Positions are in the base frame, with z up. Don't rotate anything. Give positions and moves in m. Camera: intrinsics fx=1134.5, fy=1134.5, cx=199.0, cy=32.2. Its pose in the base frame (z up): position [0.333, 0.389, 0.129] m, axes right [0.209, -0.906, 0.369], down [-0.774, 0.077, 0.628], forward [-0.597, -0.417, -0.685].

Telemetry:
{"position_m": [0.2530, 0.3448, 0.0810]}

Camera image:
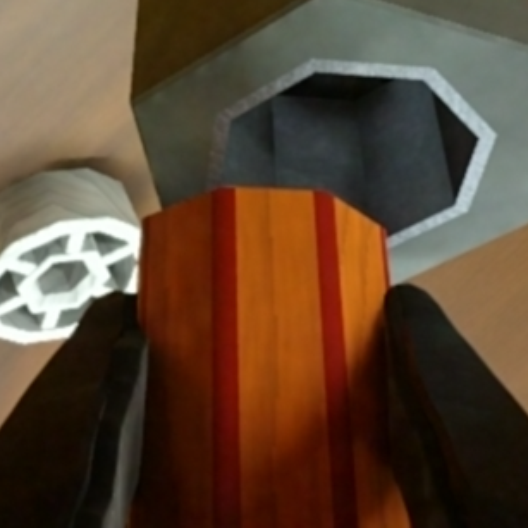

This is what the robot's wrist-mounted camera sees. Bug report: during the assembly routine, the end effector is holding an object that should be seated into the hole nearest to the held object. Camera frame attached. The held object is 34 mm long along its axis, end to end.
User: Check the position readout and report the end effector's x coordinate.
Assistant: 0.2530 m

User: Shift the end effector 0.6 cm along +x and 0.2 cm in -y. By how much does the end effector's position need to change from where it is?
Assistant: [0.0060, -0.0020, 0.0000]
